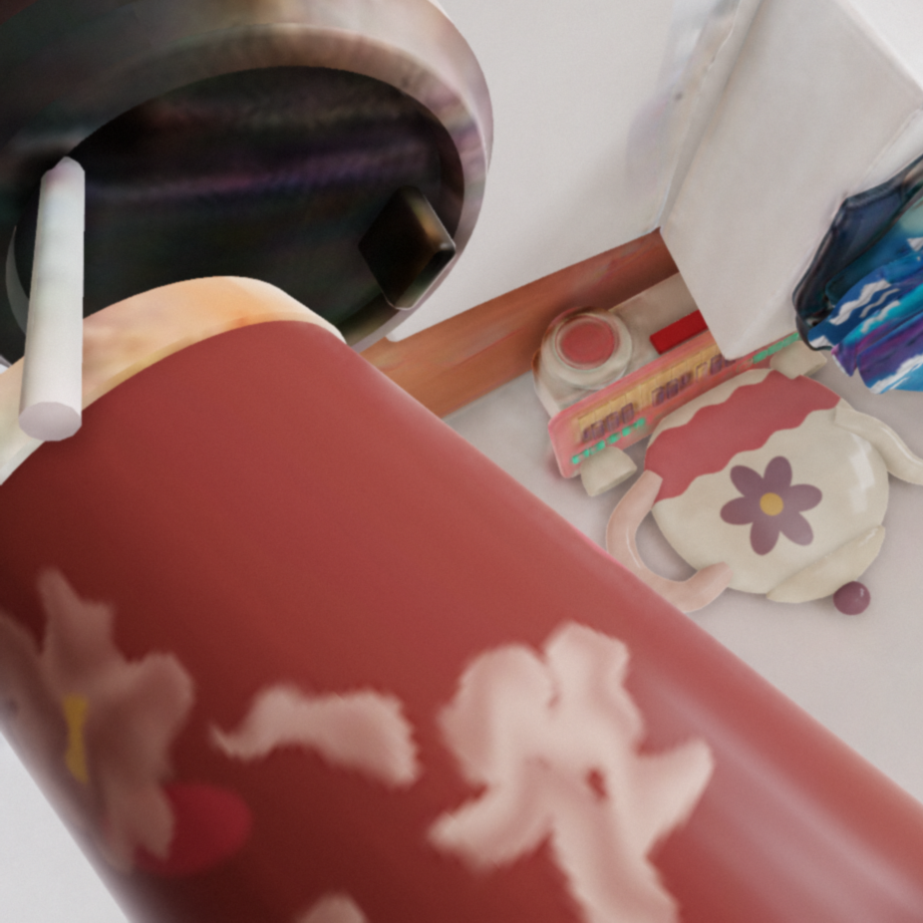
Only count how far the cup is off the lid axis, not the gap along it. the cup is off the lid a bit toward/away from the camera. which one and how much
away, 8 mm
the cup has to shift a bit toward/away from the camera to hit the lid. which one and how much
toward, 8 mm
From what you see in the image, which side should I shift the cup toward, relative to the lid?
The right
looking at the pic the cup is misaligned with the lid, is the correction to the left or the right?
to the right
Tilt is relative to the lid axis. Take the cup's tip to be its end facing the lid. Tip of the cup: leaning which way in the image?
Left
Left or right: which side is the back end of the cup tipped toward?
Right
